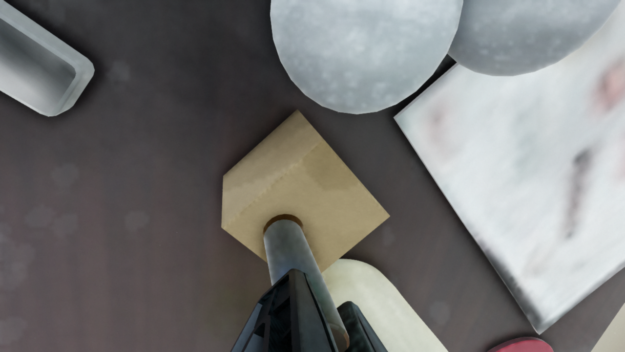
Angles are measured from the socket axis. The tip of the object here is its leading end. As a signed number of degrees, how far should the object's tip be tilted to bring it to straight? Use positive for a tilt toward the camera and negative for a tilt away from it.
+7°

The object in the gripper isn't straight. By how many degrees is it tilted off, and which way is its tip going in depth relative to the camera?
7°, tip away from the camera
